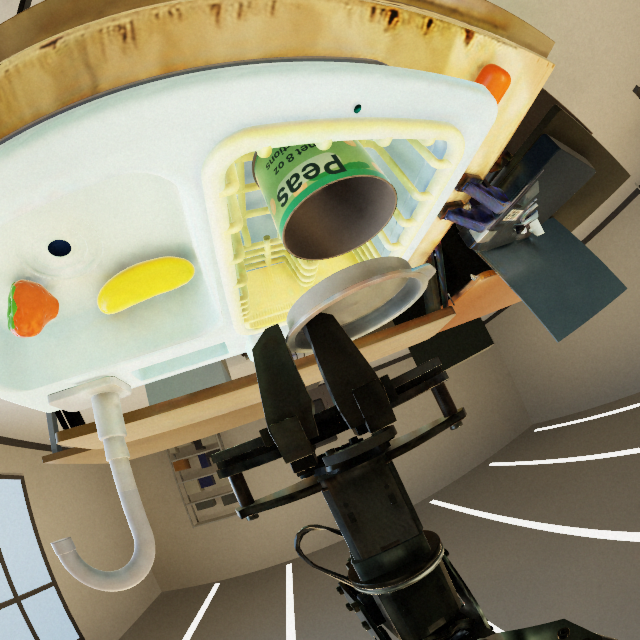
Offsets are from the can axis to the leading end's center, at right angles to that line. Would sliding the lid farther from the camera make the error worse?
No

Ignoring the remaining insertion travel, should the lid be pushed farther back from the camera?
Yes.

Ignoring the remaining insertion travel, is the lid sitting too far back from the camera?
No.

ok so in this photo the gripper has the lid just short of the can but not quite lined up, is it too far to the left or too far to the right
too far to the left

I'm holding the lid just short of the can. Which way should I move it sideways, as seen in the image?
Right.
